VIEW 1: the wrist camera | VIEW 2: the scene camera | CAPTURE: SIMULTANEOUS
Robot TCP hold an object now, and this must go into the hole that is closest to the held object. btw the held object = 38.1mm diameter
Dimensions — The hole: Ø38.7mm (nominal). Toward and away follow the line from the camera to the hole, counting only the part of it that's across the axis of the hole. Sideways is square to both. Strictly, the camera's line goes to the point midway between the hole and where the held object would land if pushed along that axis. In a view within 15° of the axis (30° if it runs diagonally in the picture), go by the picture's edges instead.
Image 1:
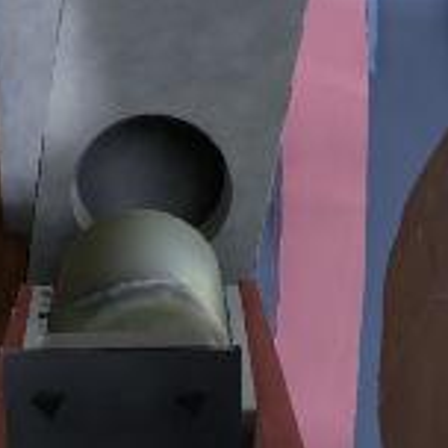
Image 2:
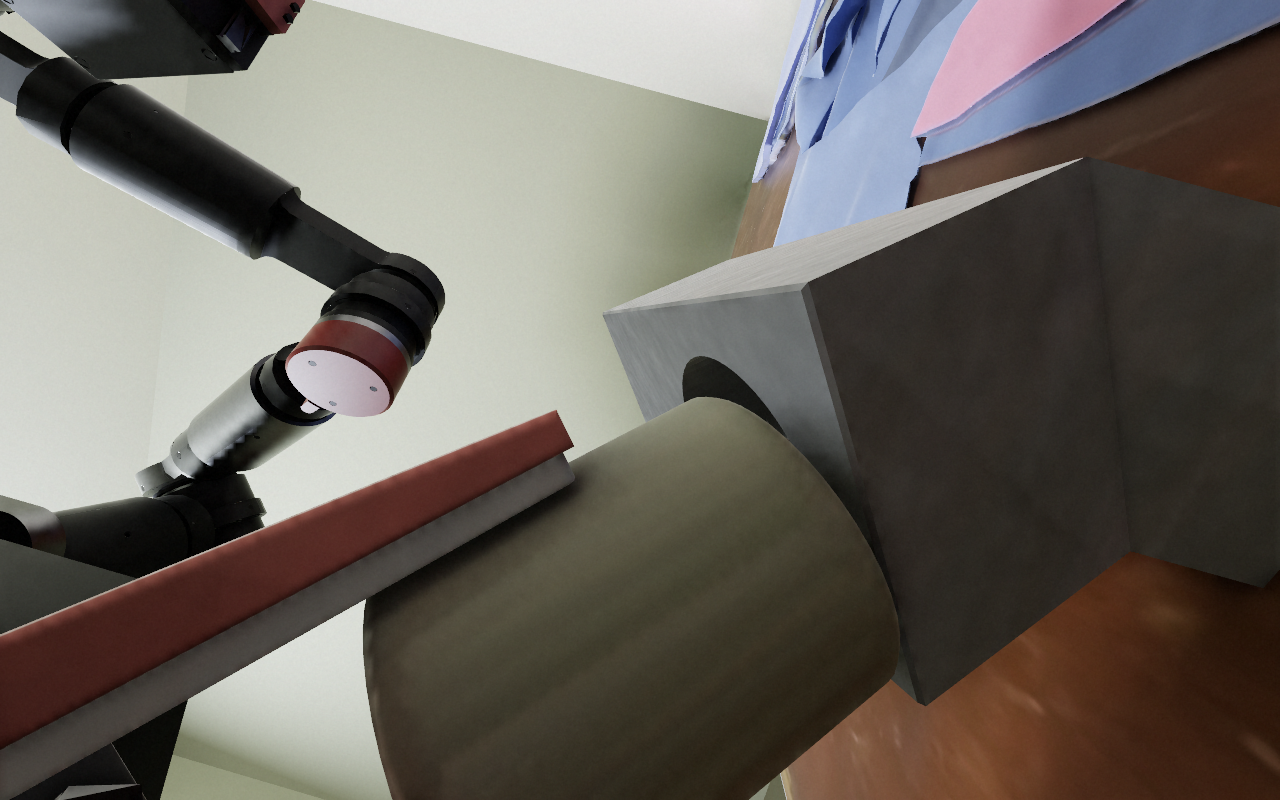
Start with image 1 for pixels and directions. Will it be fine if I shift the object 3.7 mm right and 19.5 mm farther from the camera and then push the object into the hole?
Not yet. That move goes the wrong way. Swing the object's back end 3° closer to the camera, pivoting on its leading end. Shift the object 3.7 mm right and 19.5 mm closer to the camera. Then push it straight in.
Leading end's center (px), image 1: (140, 280)
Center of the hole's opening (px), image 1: (151, 193)
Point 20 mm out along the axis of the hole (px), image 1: (153, 219)
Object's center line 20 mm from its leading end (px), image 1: (139, 320)
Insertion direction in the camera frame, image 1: [0.01, -0.32, 0.95]
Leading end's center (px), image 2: (771, 527)
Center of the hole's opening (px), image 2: (740, 460)
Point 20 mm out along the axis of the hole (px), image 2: (637, 515)
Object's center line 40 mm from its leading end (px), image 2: (467, 723)
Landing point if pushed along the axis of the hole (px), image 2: (818, 499)
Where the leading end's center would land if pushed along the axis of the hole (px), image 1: (139, 269)
